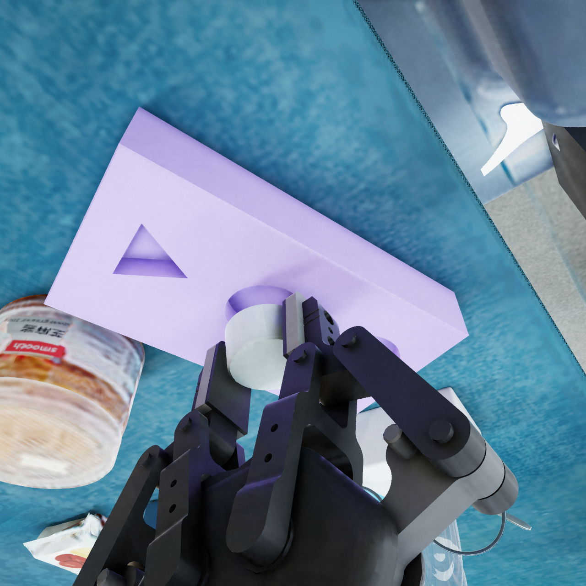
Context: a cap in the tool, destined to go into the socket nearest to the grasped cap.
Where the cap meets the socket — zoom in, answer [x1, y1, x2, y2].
[180, 190, 360, 370]
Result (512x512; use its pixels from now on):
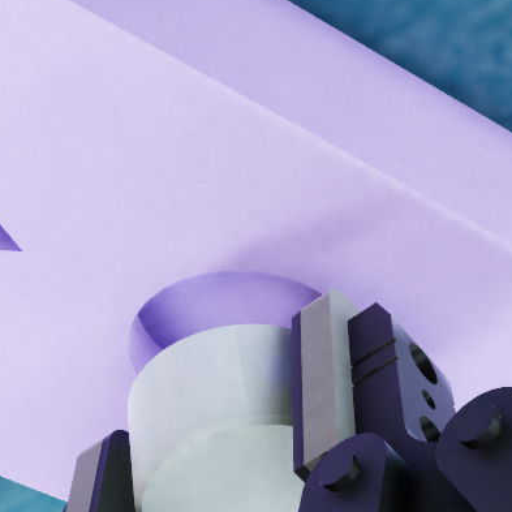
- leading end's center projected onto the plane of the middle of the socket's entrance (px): [247, 336]
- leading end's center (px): [243, 404]
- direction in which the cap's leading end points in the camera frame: [-0.15, -0.68, 0.72]
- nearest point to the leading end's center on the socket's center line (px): [241, 423]

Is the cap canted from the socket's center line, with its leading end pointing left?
yes

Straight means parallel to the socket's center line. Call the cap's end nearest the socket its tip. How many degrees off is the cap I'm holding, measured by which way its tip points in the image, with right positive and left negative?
-9°
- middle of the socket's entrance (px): [245, 354]

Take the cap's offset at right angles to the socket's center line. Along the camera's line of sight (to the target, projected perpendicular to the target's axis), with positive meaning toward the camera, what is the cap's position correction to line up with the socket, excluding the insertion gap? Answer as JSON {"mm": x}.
{"mm": -4}

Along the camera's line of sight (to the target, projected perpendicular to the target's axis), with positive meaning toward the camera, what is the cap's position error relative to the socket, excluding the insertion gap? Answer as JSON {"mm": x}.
{"mm": 4}
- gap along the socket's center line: 14 mm
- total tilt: 9°
